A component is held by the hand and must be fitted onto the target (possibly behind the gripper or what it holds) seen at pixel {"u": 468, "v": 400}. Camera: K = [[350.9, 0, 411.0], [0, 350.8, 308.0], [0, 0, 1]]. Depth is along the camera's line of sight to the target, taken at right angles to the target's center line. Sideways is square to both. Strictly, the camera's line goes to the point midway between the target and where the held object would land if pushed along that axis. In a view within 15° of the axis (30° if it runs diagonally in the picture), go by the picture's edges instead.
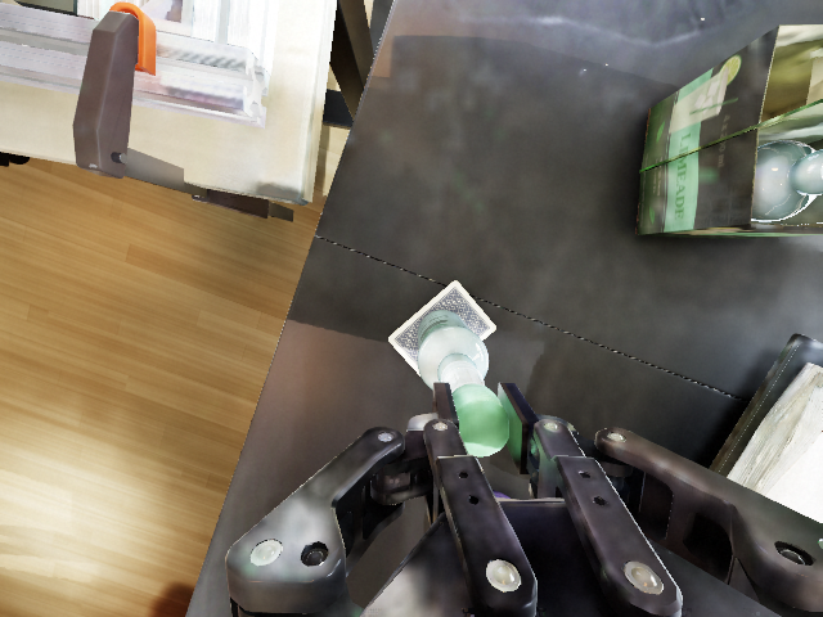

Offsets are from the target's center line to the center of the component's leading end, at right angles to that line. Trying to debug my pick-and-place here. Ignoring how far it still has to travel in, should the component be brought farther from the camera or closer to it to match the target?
Farther

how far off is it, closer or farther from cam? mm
closer, 2 mm

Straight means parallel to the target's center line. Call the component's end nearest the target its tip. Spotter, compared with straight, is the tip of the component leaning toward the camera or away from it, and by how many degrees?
Away from the camera, 3°

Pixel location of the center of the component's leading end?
(471, 408)

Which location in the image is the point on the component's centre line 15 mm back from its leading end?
(477, 421)

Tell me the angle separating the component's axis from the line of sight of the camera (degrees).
23

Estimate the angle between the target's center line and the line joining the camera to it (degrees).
25

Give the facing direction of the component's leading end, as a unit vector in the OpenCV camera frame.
[0.00, -0.10, 1.00]

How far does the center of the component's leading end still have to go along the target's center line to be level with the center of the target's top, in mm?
14 mm

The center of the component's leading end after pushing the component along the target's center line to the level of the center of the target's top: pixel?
(467, 396)
